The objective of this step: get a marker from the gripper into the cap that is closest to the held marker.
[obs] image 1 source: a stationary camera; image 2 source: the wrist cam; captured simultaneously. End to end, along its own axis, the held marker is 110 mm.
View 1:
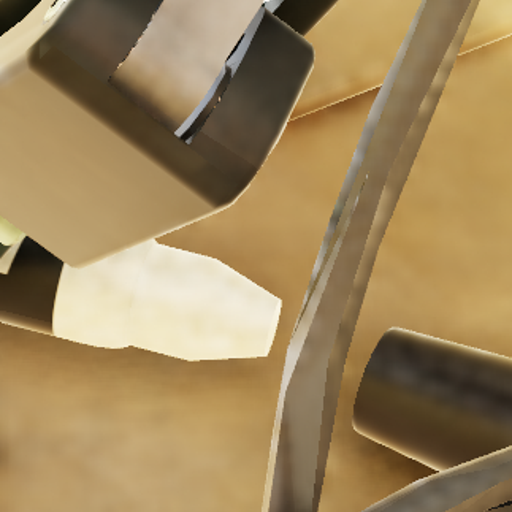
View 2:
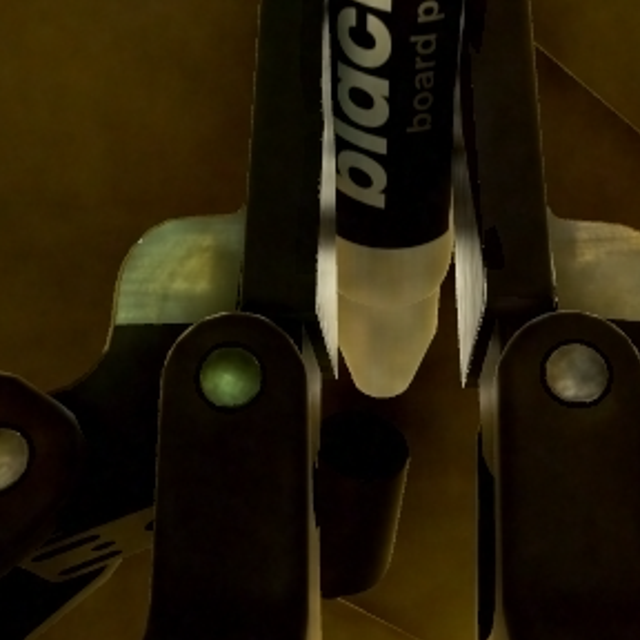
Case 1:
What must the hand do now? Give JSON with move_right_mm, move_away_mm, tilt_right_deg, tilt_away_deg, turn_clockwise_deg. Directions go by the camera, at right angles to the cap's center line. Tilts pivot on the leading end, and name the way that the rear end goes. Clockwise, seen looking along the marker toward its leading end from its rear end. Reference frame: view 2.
{"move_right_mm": -0.5, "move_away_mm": 2.3, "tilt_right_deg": 10, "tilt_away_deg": 4, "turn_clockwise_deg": 0}
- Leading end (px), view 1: (273,328)
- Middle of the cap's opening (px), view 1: (376,379)
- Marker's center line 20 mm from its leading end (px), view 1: (132,291)
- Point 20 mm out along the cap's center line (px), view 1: (243,330)
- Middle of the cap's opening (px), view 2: (360,445)
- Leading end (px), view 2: (382,378)
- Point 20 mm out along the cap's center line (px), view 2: (387,344)
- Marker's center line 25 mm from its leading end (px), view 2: (387,232)
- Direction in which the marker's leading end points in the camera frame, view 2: [-0.05, 0.82, 0.57]
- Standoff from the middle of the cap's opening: 15.8 mm
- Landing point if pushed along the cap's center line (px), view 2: (361,457)
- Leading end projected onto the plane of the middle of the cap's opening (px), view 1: (378,366)
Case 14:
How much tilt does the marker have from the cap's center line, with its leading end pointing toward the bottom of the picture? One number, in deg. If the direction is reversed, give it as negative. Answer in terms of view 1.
-6
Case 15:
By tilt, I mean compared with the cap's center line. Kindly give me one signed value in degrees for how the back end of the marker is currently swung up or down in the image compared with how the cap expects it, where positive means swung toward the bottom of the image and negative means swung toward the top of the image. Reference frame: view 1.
+6°
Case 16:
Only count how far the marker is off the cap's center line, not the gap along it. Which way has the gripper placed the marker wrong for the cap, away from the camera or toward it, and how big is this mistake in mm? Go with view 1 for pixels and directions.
Toward the camera, 1.6 mm.
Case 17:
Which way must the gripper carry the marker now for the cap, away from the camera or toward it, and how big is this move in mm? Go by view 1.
Away from the camera, 1.6 mm.
